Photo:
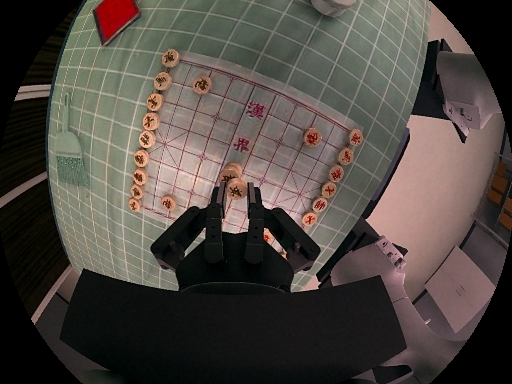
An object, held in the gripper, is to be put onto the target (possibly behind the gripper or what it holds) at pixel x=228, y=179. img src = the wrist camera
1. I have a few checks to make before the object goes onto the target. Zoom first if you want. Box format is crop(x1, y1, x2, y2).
crop(180, 140, 280, 240)
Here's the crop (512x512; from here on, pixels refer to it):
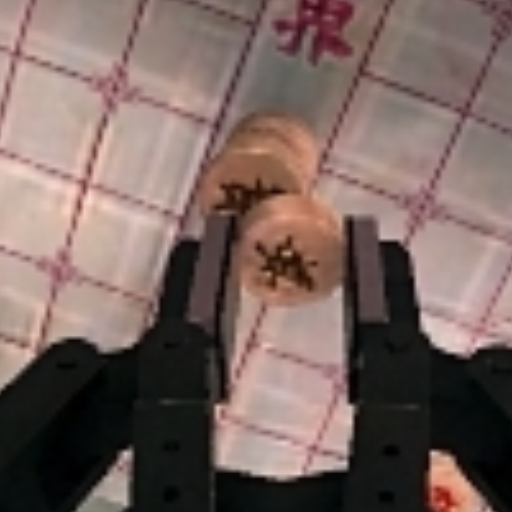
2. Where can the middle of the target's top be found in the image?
(250, 202)
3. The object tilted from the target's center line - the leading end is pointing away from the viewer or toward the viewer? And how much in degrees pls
Unclear from this view: probably between 16 deg toward and 14 deg away. A closer look or another angle would help.
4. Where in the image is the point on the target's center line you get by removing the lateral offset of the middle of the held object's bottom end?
(247, 211)
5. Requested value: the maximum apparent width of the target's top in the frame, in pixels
108 px
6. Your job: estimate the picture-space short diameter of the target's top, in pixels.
101 px
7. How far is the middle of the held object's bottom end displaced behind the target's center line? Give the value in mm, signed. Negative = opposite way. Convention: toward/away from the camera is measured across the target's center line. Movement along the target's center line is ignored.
3.3
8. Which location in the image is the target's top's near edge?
(264, 151)
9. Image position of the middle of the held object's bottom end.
(291, 238)
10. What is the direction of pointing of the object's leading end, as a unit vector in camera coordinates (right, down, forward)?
[-0.06, -0.60, 0.80]
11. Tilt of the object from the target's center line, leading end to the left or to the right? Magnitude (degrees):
Can't tell exactly from this view: probably between 19 deg left and 9 deg right. I'd look again from closer, or from another side.
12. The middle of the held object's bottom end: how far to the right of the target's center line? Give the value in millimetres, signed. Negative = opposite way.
11.1
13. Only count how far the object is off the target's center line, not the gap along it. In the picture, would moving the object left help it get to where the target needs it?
Yes
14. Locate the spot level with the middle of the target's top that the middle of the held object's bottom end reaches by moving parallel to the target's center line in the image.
(293, 228)
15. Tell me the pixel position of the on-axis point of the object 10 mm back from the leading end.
(290, 265)
